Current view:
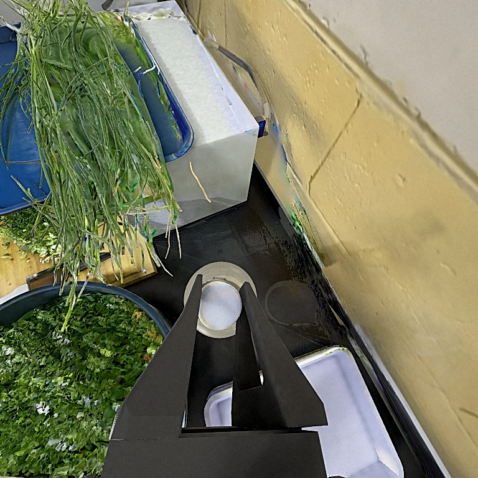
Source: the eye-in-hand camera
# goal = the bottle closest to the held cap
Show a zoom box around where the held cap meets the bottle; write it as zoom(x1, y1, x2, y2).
zoom(170, 260, 270, 360)
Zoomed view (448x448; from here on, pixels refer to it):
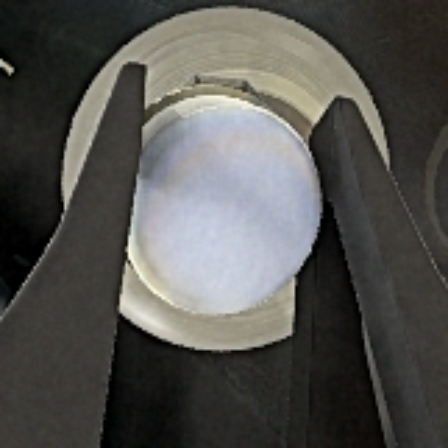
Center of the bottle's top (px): (213, 141)
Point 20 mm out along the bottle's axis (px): (207, 131)
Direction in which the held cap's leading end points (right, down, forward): [-0.27, 0.14, 0.95]

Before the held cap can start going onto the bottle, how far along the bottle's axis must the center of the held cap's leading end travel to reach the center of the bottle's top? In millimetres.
Can't tell exactly from nearly end-on: probably 3 to 21 mm. A side view would settle it.
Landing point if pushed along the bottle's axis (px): (211, 190)
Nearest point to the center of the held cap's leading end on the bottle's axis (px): (208, 132)

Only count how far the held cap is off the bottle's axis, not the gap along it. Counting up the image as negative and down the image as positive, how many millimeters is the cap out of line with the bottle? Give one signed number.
+8.6 mm

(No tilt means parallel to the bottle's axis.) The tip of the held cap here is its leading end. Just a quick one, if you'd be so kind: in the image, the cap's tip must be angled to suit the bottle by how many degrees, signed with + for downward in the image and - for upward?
+11°

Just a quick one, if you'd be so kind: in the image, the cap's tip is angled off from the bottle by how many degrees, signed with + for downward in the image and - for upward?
-11°

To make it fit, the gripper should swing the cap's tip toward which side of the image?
Right

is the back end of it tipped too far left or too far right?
right
